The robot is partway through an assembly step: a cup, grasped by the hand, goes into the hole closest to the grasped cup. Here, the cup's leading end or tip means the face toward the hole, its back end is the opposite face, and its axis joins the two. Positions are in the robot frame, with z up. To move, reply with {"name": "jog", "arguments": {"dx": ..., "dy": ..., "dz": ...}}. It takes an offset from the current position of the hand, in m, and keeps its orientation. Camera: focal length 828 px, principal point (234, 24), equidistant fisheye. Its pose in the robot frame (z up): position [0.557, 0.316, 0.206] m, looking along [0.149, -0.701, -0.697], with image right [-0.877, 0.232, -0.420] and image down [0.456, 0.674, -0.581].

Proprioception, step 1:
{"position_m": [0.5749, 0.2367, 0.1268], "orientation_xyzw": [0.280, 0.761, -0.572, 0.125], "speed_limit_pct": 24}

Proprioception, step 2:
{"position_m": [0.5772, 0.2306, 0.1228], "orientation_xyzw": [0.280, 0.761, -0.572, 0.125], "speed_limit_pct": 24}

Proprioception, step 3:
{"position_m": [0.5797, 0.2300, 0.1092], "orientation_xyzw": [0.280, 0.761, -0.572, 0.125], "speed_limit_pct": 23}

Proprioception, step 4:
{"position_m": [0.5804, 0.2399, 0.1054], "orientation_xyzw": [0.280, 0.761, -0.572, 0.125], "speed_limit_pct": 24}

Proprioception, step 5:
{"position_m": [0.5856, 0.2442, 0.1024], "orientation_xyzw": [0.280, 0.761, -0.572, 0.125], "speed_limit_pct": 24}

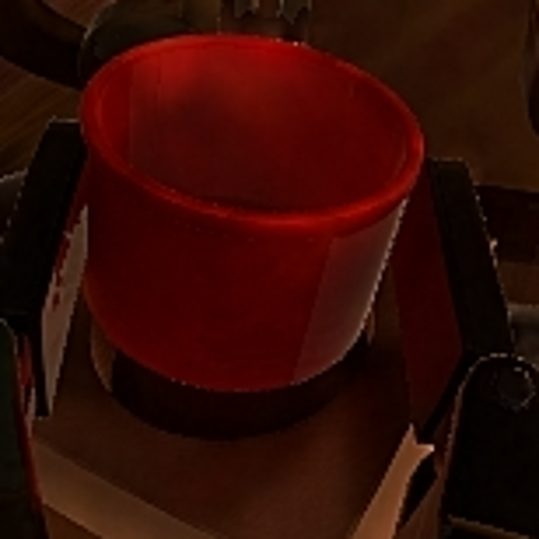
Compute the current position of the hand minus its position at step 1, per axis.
[0.0107, 0.0075, -0.0244]

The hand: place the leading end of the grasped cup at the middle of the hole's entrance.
{"name": "jog", "arguments": {"dx": 0.0032, "dy": 0.0031, "dz": -0.0065}}

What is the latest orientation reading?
[0.280, 0.761, -0.572, 0.125]
